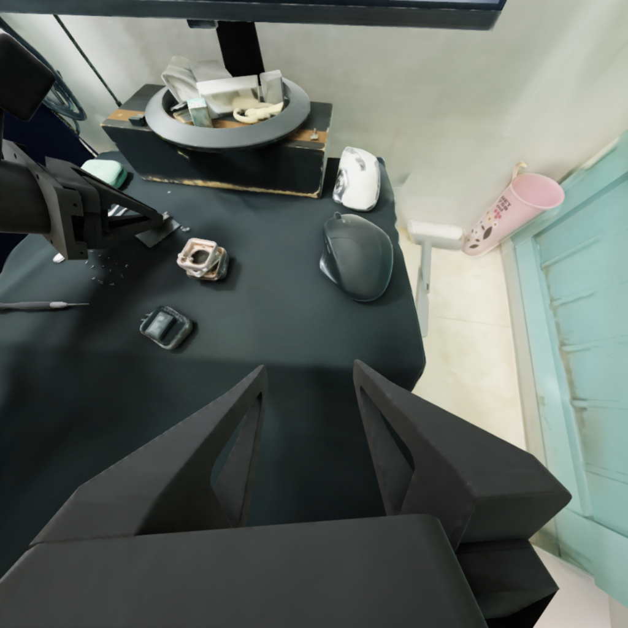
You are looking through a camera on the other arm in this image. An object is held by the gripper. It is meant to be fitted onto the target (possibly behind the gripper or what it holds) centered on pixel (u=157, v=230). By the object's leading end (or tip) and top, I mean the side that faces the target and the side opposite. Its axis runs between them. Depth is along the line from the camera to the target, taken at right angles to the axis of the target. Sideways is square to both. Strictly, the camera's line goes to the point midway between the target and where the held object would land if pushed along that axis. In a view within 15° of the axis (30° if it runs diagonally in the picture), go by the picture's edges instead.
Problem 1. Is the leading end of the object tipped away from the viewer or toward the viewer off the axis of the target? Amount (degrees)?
1° away

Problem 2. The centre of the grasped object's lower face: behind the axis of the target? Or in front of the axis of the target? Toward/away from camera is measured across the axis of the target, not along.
behind

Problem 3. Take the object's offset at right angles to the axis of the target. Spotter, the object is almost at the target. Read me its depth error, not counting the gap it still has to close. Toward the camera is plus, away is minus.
-8 mm
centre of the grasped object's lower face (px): (160, 221)
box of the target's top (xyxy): [134, 213, 180, 248]
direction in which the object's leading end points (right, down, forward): [-0.02, 0.34, 0.94]
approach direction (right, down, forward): [0.00, 0.35, 0.94]
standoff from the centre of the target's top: 2 mm
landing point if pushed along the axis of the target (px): (161, 223)
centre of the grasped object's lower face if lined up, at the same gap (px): (156, 228)
